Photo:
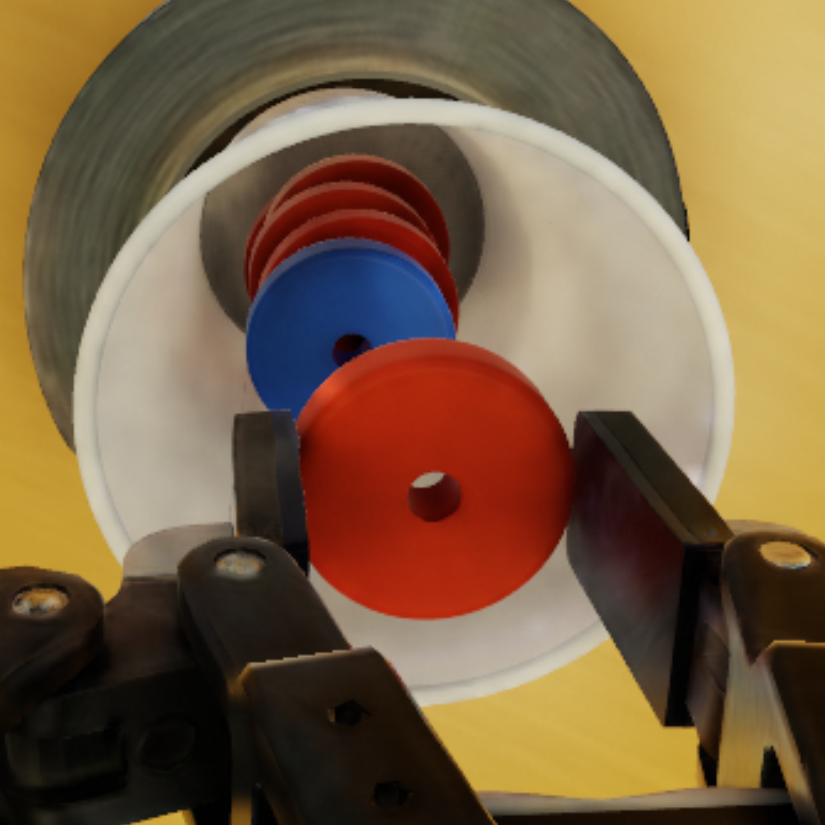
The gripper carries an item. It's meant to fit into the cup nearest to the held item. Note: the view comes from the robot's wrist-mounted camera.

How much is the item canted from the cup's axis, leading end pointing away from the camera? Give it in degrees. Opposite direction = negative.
-1
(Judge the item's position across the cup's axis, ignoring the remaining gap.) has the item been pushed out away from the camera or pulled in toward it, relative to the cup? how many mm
pushed out away from the camera, 4.6 mm
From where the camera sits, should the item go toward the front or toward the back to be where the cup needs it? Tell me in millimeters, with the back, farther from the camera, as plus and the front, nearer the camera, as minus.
-4.6 mm
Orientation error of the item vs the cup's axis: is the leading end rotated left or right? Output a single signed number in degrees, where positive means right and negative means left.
-1
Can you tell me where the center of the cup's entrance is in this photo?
[405, 427]
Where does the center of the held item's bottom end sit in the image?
[421, 463]
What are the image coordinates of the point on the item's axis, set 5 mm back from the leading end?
[428, 480]
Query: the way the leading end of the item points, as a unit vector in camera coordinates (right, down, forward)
[-0.04, -0.26, 0.96]
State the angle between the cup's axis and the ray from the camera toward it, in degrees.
25
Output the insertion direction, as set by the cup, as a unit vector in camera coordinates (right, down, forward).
[-0.03, -0.25, 0.97]
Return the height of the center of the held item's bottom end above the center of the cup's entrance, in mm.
2.5
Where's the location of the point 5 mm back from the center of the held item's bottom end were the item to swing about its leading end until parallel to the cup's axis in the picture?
[427, 479]
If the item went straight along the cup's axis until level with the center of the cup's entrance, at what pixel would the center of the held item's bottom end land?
[419, 455]
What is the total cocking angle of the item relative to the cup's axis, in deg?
1
